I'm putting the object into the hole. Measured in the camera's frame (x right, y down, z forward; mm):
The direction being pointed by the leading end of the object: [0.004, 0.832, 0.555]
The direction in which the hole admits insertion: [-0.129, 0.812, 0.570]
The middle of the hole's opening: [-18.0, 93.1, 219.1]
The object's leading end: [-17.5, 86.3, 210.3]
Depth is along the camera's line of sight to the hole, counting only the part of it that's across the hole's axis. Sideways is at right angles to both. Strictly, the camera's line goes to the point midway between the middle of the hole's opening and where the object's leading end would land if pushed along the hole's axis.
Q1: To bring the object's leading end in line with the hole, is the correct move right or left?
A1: right
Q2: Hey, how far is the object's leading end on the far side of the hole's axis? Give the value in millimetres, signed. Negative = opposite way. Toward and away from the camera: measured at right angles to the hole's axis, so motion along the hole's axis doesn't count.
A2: -3.4
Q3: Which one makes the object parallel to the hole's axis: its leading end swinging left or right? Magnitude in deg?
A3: left, 8 degrees
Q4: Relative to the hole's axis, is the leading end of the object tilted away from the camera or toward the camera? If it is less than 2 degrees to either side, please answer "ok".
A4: ok
